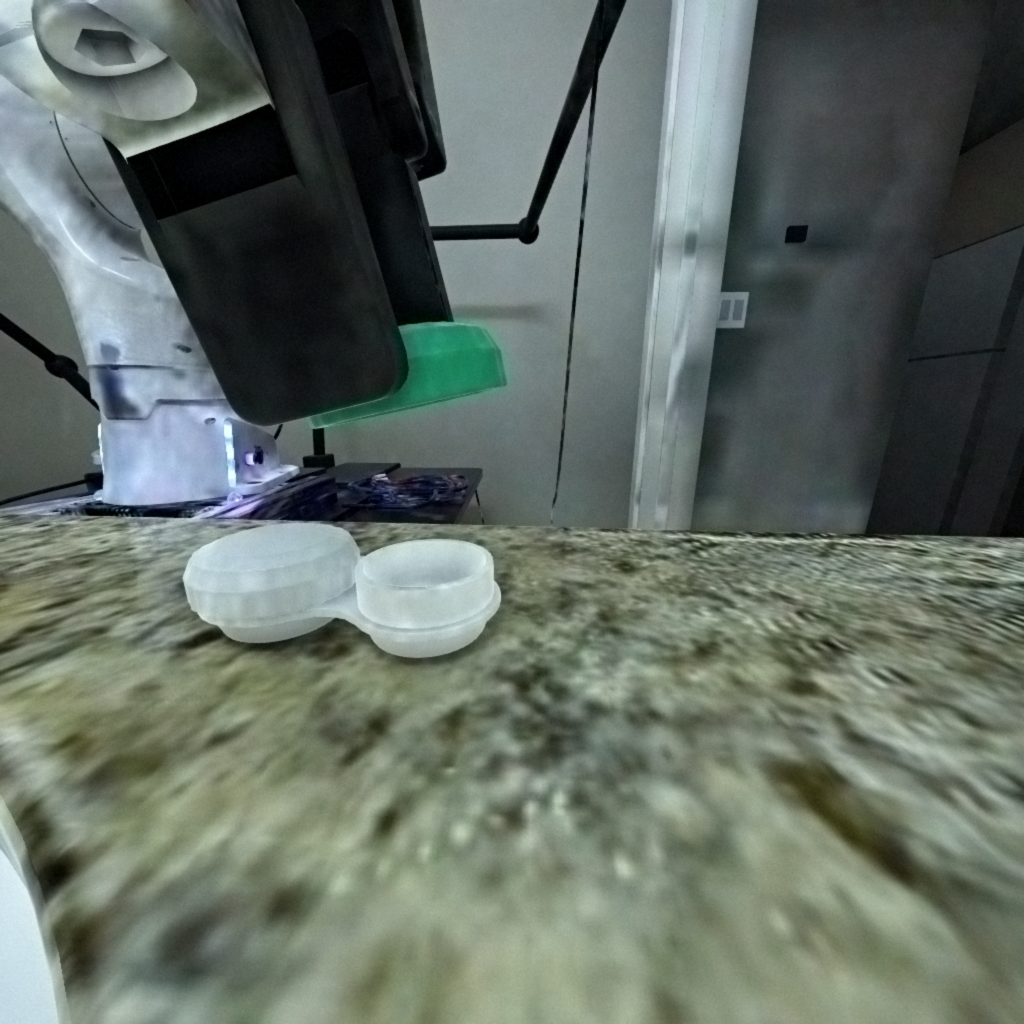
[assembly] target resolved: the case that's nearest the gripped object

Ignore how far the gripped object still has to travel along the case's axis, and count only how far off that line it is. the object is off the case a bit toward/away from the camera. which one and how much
toward, 6.5 mm

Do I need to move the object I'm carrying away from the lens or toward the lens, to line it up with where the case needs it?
I need to move it away from the lens.

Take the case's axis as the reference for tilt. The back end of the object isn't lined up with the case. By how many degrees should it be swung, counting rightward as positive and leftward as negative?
+12.6°

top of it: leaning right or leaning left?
left

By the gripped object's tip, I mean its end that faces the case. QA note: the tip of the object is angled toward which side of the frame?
Right

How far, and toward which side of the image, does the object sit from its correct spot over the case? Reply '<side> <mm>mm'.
left 0.6mm

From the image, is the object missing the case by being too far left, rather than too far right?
Yes

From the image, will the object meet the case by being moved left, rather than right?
No
